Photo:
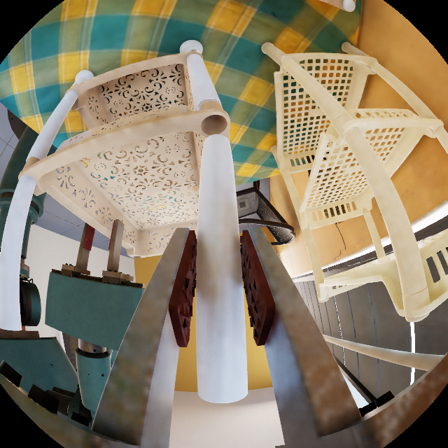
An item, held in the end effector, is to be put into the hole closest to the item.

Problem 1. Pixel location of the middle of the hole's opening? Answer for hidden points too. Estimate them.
[214, 125]

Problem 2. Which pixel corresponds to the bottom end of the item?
[216, 144]

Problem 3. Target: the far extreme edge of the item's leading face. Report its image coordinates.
[219, 153]

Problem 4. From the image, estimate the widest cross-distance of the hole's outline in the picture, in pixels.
27

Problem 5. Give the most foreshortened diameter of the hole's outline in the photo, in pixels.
20

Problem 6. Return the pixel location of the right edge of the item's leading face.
[229, 142]

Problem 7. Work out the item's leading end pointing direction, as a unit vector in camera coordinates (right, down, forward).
[-0.03, -0.89, 0.45]

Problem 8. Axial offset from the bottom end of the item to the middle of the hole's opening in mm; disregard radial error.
13.2 mm

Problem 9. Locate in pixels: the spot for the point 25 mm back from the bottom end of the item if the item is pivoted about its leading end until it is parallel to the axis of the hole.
[224, 177]

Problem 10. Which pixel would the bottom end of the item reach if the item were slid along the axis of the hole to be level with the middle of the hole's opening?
[213, 130]

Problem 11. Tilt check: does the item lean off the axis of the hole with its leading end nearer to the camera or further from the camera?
Further

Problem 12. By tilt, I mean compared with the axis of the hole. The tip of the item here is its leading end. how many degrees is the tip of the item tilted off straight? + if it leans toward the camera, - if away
-6.2°

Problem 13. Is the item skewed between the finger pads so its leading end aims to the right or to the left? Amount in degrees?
0.4° left

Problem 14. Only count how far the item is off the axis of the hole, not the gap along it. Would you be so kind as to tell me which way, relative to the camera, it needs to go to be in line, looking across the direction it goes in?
Toward the camera

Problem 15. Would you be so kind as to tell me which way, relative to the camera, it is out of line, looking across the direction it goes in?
Away from the camera

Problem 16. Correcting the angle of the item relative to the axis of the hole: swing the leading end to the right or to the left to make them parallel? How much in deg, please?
8.0° left
